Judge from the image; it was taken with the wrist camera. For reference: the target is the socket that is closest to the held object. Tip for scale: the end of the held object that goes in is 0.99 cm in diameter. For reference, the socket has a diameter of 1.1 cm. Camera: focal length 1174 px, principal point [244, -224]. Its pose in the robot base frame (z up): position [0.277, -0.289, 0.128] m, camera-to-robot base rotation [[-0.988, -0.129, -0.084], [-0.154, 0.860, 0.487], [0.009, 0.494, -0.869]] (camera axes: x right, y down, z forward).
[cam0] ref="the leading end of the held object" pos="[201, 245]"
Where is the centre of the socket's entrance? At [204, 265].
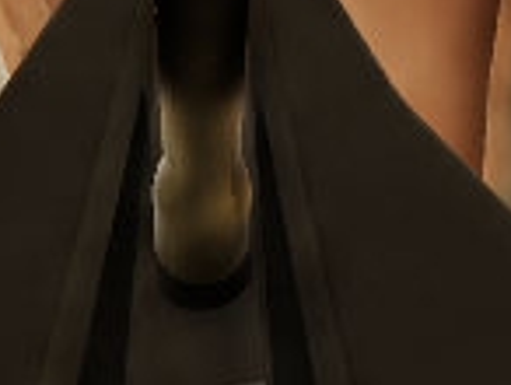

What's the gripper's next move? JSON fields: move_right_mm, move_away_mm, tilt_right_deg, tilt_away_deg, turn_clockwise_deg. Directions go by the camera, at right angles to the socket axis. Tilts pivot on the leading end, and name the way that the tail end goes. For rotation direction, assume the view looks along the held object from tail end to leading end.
{"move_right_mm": -0.1, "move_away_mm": -0.4, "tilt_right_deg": -6, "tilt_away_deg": 4, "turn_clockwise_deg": 0}

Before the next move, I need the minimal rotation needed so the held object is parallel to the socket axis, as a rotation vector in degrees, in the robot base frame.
[3, 1, 6]

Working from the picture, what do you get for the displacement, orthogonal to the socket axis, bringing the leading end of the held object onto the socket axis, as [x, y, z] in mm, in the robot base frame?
[0.0, 0.0, 0.4]

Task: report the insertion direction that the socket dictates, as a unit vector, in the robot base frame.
[-0.25, 0.97, 0.00]

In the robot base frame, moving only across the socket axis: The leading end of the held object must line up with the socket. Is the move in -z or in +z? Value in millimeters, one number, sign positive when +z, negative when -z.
0

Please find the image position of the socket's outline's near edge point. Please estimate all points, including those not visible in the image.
[211, 309]

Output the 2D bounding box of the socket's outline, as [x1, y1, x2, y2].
[153, 222, 255, 311]

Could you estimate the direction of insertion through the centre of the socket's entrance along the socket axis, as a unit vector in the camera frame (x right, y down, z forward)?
[0.09, 0.87, 0.49]

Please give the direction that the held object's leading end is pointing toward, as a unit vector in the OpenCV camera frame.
[-0.02, 0.84, 0.54]

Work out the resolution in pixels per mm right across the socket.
9.3

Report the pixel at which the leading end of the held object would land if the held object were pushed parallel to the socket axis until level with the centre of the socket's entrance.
[204, 262]
